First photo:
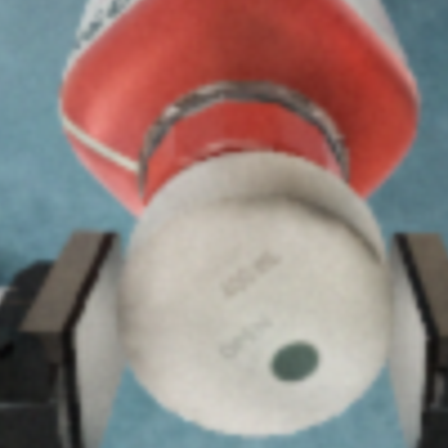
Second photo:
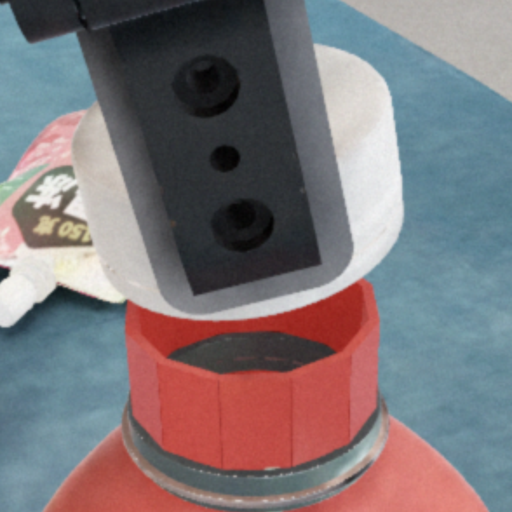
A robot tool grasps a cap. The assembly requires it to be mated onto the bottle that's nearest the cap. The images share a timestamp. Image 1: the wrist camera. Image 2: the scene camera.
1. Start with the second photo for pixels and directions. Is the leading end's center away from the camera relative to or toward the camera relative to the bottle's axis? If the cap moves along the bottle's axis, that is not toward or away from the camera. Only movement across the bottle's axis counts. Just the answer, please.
Away
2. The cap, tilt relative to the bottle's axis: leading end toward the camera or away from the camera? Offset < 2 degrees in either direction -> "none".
Away
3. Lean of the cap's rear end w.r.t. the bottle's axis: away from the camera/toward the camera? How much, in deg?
Toward, 4 degrees
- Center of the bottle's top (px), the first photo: [244, 231]
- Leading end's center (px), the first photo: [257, 270]
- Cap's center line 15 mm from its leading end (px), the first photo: [255, 317]
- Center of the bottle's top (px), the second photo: [249, 307]
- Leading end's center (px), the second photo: [248, 228]
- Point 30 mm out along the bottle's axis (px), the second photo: [244, 102]
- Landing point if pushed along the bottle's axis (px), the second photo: [250, 301]
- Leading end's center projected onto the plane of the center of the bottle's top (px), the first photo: [254, 232]
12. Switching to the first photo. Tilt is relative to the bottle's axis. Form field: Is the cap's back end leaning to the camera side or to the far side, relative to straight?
The back end leans 8° to the camera side.
